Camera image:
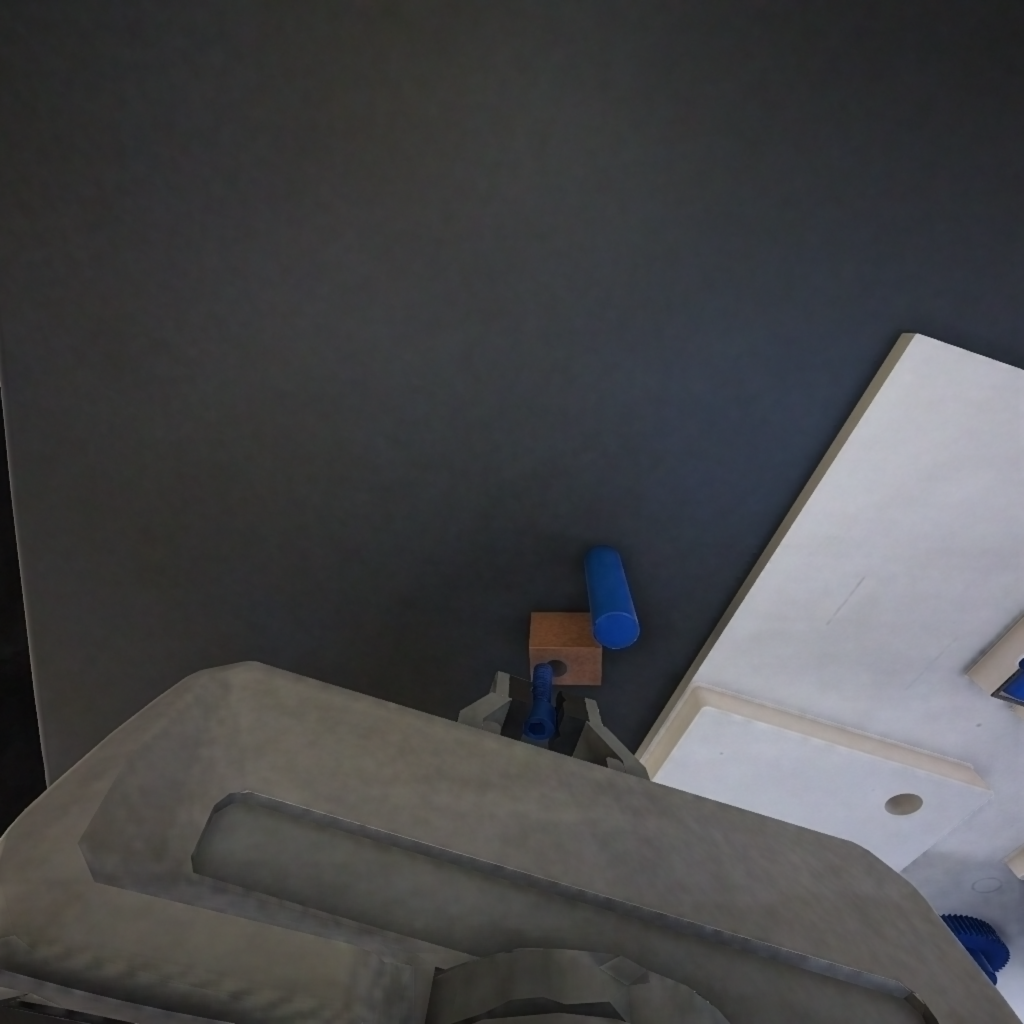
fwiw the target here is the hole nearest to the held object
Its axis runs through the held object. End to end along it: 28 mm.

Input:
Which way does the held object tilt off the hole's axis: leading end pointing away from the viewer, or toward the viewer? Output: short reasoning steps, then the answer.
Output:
If it were straight, the held object would be seen about 44° from end-on
It's seen about 48° from end-on
Its rear end leans 48 - 44 = 4° away from the viewer, so its leading end points toward the viewer
Final answer: toward

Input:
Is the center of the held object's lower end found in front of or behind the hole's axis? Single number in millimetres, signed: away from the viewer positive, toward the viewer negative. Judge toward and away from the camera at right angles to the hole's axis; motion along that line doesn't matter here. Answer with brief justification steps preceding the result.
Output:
Leading end at (543, 669), hole at (555, 668)
Gap along the axis ≈ 6.8 mm
Pushed straight in, it lands at (543, 658)
Its miss has a component of 9.4 px toward the viewer
Scale that way ≈ 1.75 px/mm
Offset = 9.4 / 1.75 = 5.4 mm
Final answer: -5.4

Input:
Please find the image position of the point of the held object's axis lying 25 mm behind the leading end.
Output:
(539, 721)

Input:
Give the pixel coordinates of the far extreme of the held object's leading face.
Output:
(543, 676)

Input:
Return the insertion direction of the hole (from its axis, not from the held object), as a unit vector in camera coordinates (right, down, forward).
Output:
[0.09, -0.40, 0.91]

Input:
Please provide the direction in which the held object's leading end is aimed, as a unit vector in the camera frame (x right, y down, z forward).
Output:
[0.11, -0.46, 0.88]

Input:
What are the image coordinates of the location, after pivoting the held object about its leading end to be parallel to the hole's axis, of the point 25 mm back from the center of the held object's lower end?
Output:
(541, 718)
